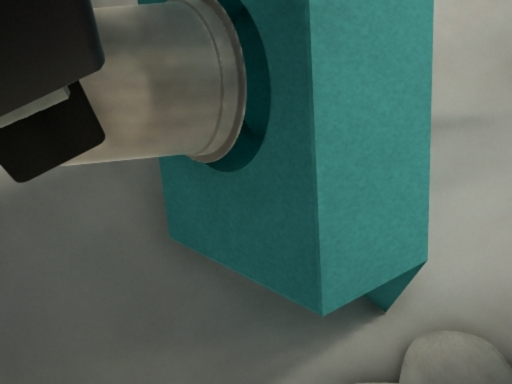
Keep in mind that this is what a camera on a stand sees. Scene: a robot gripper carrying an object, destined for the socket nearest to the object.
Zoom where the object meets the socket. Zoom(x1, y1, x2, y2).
zoom(90, 0, 390, 300)
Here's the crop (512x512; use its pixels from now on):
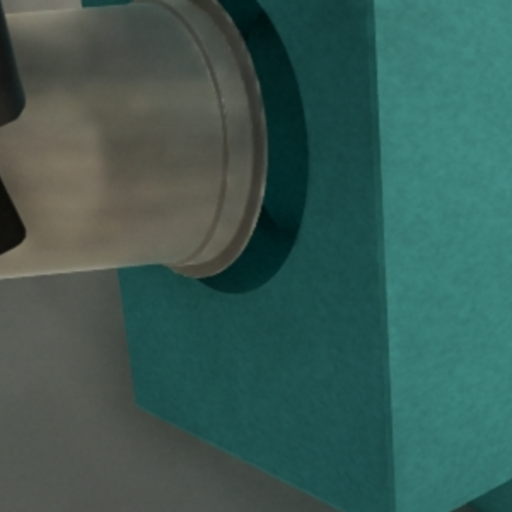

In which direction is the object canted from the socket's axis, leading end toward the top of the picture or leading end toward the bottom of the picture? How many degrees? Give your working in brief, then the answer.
Leading end at (179, 134)
30 mm back along its center line: (15, 149)
If it were straight, that would be at (16, 156)
The difference has a component of 7.4 px toward the top of the picture
At about 6.64 px/mm, that's 7.4 / 6.64 = 1.1 mm
Its tail end leans asin(1.1 / 30) = 2° that way, so its leading end points toward the bottom of the picture
Answer: Down, 2 degrees

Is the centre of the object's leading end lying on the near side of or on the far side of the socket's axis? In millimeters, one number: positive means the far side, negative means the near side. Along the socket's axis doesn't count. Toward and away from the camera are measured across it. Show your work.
Leading end at (179, 134), socket at (206, 139)
Gap along the axis ≈ 1.0 mm
Pushed straight in, it lands at (184, 134)
Its miss has a component of 20.7 px to the far side
Scale that way ≈ 3.11 px/mm
Offset = 20.7 / 3.11 = 6.7 mm
Answer: 6.7

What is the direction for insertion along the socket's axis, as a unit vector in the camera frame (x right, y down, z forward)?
[0.78, -0.24, 0.58]

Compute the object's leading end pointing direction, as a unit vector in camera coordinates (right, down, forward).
[0.78, -0.21, 0.59]

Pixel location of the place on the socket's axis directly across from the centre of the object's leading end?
(201, 140)
